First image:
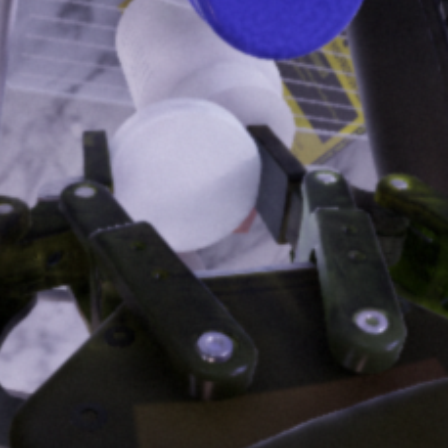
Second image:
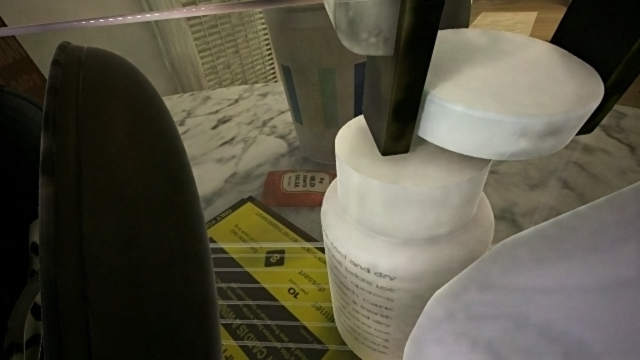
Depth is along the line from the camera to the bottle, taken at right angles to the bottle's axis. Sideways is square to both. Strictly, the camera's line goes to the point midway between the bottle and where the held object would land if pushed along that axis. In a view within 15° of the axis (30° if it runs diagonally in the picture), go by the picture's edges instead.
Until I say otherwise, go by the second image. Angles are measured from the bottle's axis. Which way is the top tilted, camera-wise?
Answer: Toward the camera.
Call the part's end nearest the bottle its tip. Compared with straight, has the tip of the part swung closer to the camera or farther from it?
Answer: farther
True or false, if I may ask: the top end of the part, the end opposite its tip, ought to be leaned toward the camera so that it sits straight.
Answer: False
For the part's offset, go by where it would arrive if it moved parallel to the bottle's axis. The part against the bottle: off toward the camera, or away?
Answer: away
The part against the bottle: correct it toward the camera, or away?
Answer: toward the camera
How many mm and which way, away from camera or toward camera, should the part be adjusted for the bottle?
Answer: 14 mm toward the camera.
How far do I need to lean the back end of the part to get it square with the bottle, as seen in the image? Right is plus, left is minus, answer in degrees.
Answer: -7°
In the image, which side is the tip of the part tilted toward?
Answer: Left
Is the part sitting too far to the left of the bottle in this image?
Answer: No
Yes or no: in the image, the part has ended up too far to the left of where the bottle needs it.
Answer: No
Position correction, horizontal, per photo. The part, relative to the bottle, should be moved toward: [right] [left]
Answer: Left
